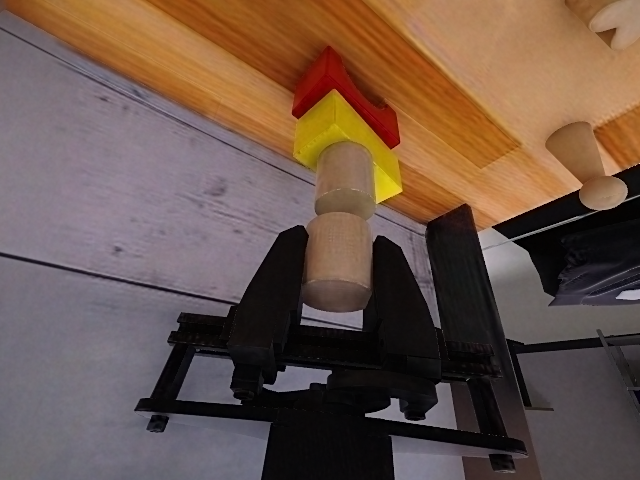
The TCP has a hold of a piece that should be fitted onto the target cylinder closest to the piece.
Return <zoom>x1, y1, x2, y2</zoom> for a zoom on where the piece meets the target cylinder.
<zoom>240, 150, 430, 340</zoom>
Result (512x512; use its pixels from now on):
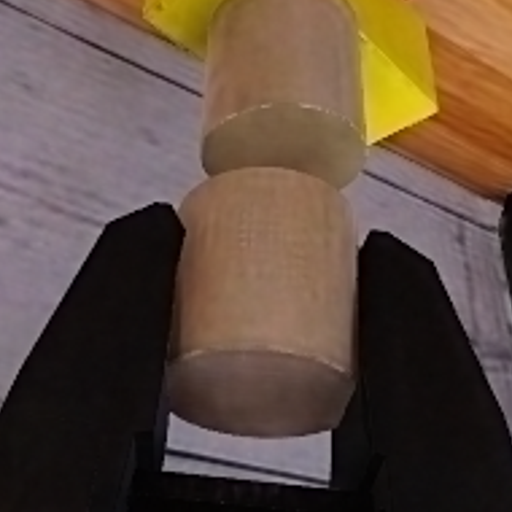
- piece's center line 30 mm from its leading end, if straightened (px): (264, 408)
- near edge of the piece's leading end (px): (265, 164)
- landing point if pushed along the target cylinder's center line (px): (266, 160)
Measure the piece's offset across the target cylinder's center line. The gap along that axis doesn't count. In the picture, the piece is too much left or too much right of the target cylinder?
Too much left
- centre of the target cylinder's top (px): (283, 160)
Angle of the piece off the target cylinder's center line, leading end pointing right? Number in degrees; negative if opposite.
2
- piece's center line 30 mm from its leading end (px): (257, 399)
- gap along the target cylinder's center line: 13.1 mm
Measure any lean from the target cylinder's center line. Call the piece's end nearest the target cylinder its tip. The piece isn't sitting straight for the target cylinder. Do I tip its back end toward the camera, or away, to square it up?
Away
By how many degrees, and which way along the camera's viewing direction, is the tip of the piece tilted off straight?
6° away from the camera
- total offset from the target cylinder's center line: 2.7 mm
